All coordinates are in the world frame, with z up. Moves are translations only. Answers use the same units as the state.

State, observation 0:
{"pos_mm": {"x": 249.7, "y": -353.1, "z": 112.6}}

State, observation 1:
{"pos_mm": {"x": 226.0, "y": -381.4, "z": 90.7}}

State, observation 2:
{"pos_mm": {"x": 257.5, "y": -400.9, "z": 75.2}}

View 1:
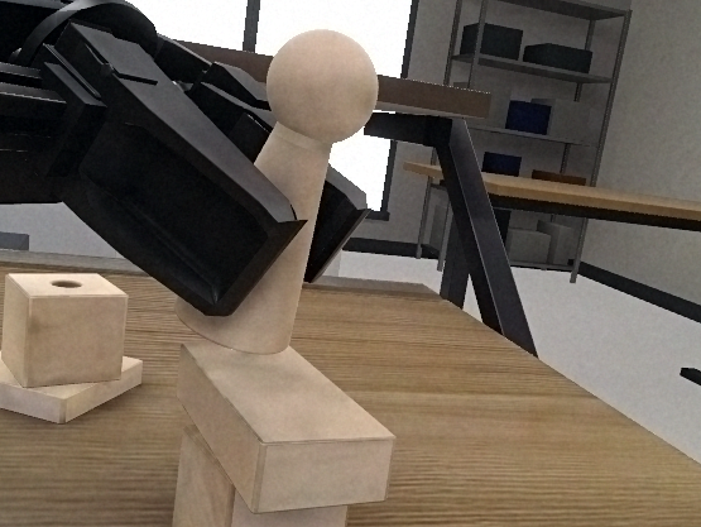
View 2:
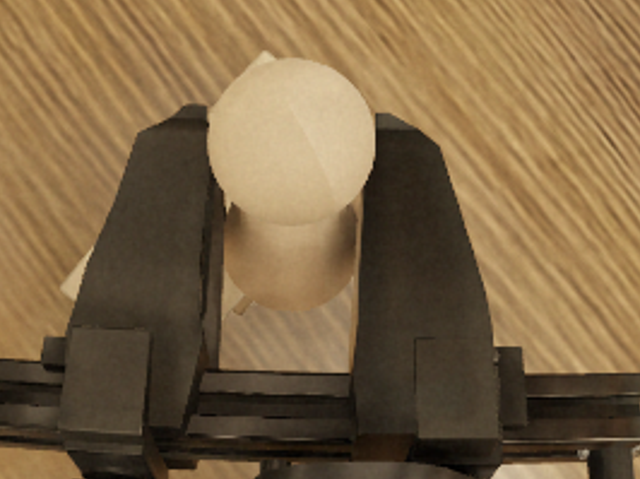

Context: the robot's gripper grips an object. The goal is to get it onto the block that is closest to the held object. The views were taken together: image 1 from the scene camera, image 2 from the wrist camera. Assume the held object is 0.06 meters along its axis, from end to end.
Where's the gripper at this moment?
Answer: {"x": 257.5, "y": -400.9, "z": 75.2}

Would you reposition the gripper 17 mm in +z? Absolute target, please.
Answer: {"x": 257.5, "y": -400.9, "z": 92.2}
